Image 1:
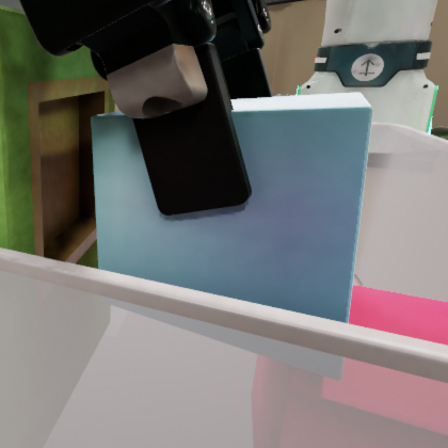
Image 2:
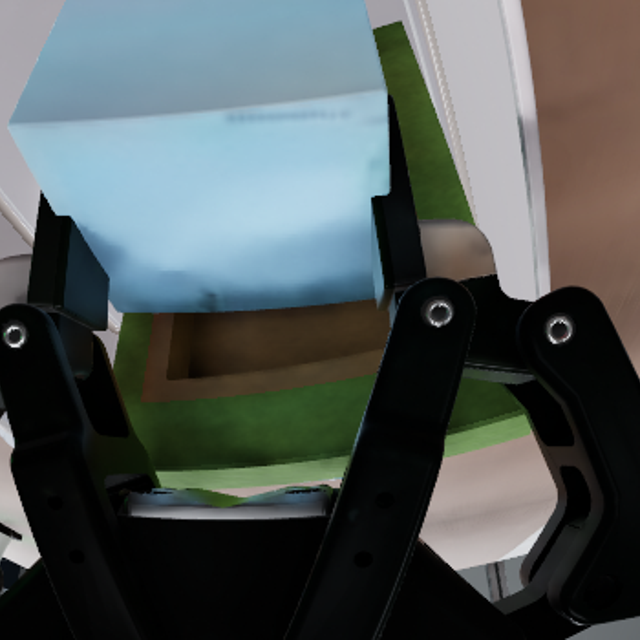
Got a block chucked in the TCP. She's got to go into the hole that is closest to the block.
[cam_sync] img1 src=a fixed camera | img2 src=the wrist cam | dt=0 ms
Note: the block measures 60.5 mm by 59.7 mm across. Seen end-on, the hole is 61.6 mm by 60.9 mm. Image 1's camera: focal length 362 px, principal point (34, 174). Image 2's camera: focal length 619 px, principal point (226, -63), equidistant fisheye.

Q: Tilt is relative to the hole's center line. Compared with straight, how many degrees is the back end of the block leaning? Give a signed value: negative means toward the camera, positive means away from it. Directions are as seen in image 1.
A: -11°
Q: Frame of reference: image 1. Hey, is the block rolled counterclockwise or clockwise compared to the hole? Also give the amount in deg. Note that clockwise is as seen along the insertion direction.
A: Clockwise, 1 degree
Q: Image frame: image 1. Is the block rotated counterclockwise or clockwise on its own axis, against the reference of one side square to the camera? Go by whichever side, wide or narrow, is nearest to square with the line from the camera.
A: Counterclockwise
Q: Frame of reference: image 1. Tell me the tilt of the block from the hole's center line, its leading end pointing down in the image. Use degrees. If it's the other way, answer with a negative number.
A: +1
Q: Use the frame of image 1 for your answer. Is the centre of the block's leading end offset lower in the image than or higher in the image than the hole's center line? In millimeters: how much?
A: Lower, 3.3 mm
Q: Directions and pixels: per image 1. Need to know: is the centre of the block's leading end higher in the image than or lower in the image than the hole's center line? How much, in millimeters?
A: Lower, 3.3 mm
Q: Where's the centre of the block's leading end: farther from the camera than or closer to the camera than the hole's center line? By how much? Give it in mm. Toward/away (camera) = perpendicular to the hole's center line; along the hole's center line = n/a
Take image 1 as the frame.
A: Farther, 2.7 mm
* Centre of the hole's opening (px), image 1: (78, 175)
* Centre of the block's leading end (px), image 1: (135, 190)
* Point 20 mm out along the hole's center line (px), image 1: (128, 180)
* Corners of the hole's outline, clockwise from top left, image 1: (38, 102), (104, 90), (103, 220), (44, 283)
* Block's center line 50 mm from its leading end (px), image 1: (302, 208)
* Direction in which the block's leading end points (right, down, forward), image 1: [-0.77, -0.08, 0.63]
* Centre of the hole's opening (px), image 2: (284, 266)
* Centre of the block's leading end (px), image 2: (252, 205)
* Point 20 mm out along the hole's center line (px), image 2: (261, 221)
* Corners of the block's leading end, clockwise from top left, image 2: (151, 130), (360, 108), (390, 297), (116, 313)
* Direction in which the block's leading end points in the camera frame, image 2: [0.18, 0.88, 0.44]
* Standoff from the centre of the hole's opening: 22.0 mm
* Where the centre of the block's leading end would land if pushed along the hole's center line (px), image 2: (279, 255)
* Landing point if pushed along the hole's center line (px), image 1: (79, 183)
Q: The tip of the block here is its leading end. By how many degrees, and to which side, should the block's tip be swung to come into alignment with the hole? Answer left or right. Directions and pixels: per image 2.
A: 8 degrees, right
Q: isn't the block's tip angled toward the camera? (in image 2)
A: no
